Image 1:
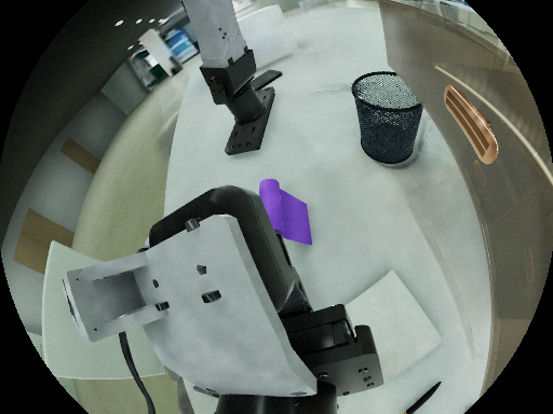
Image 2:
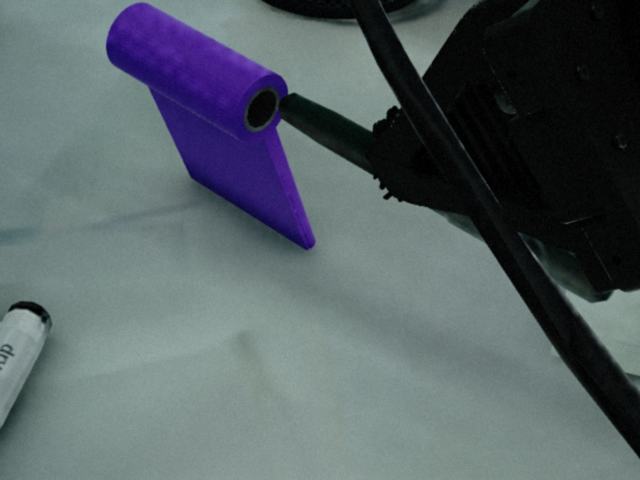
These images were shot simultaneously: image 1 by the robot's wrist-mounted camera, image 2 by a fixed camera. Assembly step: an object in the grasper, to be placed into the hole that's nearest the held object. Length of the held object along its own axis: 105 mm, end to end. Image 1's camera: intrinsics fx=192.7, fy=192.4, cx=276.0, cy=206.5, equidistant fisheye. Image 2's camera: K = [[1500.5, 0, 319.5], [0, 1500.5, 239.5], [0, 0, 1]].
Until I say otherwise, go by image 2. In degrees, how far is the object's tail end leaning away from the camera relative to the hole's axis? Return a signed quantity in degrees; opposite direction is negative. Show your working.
If it were straight, the object would be seen about 54° from end-on
It's seen about 68° from end-on
Its tail end leans 68 - 54 = 14° further from the camera, so its leading end points nearer to the camera
So: 14
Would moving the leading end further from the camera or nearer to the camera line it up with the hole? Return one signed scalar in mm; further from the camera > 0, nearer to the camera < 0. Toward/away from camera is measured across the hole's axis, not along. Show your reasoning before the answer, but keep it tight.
Image 2: leading end at (282, 102), hole at (261, 109)
Image 1: leading end at (276, 234), hole at (271, 233)
Let g be the gap along the axis, d the offset away from image 2's camera, and s the offset downward in image 2
s ≈ -4.5 mm
In image 2 it looks 4.1 mm out along the axis: 0.8 g + 0.6 d = 4.1
In image 1 it looks 4.4 mm across the axis (right is positive): 0.94 d - 0.33 s = 4.4
Solving: g = 2.8 mm, d = 3.1 mm
So: -3.1
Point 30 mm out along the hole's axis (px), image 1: (273, 265)
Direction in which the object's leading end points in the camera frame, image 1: [-0.28, -0.88, 0.39]
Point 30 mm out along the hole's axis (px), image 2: (340, 153)
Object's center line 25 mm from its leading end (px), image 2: (356, 143)
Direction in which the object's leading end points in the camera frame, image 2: [-0.82, -0.48, 0.32]
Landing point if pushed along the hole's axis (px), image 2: (275, 98)
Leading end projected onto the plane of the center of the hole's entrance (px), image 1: (276, 231)
